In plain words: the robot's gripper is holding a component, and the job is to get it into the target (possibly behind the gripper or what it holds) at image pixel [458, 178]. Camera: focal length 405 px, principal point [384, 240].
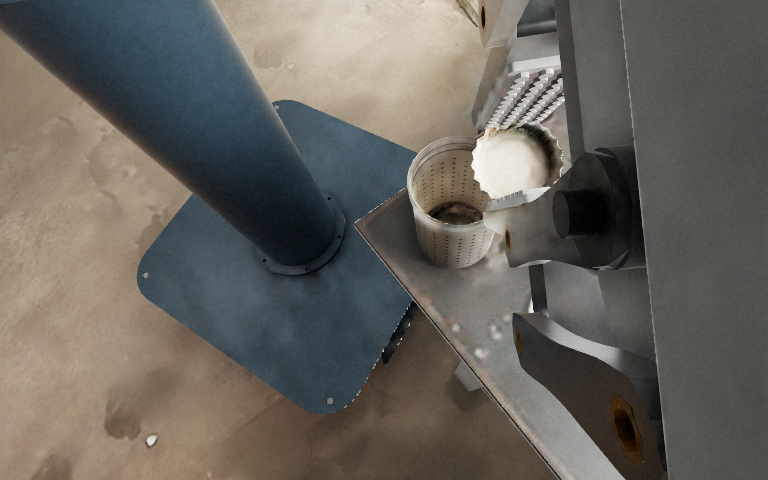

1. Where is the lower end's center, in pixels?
[513, 164]
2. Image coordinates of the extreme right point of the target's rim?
[510, 187]
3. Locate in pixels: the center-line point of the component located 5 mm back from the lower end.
[516, 162]
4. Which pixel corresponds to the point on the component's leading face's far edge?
[522, 127]
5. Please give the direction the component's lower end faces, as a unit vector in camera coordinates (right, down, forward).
[0.11, -0.04, 0.99]
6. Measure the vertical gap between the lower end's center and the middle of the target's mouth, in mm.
7.7 mm
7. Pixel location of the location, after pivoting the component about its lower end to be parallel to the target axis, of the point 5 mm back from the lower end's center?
[515, 156]
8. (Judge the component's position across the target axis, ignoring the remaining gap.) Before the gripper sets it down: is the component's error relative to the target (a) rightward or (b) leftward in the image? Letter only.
a
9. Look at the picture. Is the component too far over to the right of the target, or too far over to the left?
right
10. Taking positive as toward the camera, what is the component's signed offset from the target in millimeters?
-4.6 mm
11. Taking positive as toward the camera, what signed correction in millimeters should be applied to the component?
+4.6 mm
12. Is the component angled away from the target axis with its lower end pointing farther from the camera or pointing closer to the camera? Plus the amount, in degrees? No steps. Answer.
Farther, 23.3 deg
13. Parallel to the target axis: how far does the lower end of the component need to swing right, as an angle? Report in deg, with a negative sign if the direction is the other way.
6.0
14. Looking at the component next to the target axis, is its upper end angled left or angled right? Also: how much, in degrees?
Right, 6.0 deg
